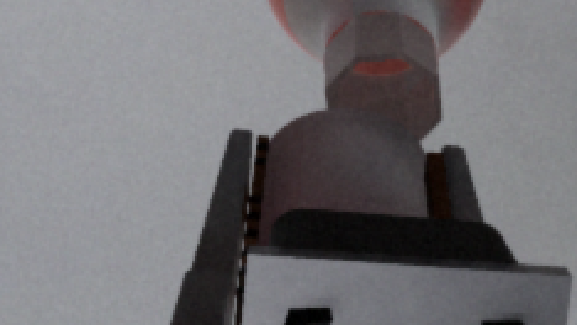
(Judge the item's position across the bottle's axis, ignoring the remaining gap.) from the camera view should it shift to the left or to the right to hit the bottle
to the right
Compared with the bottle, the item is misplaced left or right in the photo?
Left
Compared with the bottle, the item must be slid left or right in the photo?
Right
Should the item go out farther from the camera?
No
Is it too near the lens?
No
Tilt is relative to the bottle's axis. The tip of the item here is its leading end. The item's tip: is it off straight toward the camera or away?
Toward, by 8°.
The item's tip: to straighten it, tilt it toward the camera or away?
Away, by 8°.
